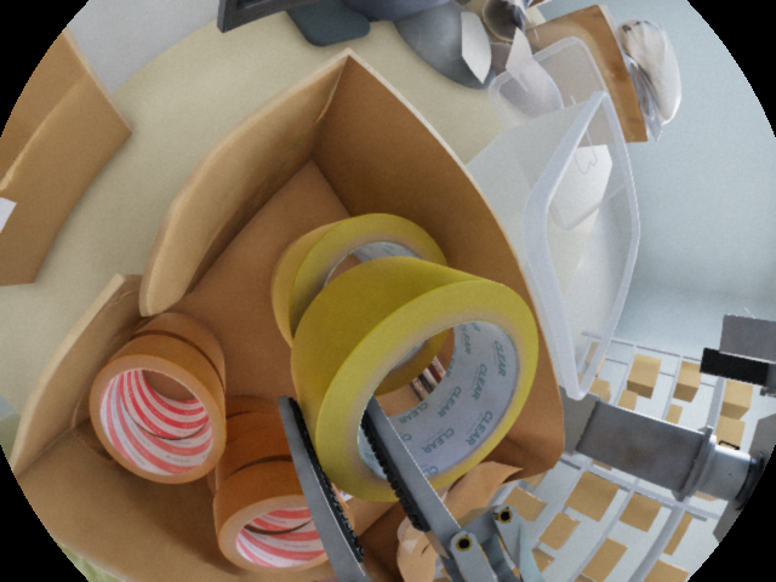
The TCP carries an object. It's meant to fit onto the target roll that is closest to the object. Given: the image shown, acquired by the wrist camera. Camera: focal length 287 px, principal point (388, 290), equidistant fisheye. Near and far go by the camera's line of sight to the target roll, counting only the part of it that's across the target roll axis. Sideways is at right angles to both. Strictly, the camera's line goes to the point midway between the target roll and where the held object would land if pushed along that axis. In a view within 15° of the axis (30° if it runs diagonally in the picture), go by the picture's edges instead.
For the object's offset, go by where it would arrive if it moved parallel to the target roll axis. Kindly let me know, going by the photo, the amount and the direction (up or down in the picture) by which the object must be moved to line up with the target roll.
Up, 23 mm
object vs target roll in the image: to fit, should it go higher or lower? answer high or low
high
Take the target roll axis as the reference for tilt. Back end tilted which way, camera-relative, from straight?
Toward the camera.
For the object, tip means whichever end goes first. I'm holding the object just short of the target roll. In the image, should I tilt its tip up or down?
Down
